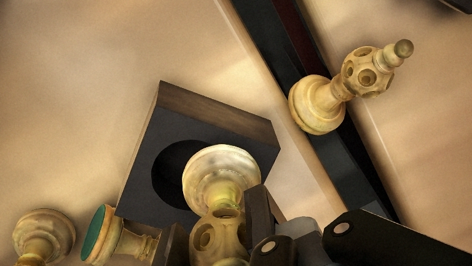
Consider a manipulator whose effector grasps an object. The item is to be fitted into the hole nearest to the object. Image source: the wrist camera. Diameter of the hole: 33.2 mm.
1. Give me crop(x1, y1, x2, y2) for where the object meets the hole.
crop(80, 16, 330, 266)
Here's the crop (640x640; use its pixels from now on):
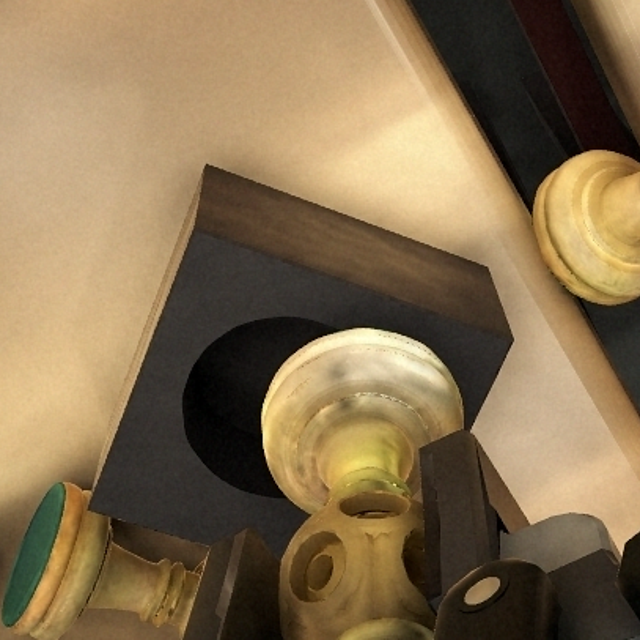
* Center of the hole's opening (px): (284, 410)
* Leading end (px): (363, 415)
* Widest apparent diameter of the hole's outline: 204 px
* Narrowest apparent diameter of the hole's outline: 181 px
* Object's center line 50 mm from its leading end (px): (376, 622)
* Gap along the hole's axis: 12.2 mm
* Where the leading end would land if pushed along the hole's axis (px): (359, 379)
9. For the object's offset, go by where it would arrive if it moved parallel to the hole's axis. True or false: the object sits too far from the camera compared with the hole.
False
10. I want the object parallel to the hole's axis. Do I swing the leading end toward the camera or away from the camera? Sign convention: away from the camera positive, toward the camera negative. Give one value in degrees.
1.5
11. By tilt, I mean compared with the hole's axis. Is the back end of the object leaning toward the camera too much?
No
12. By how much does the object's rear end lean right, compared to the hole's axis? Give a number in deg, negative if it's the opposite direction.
-1.1
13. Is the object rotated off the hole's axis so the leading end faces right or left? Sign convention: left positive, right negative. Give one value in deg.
-1.1
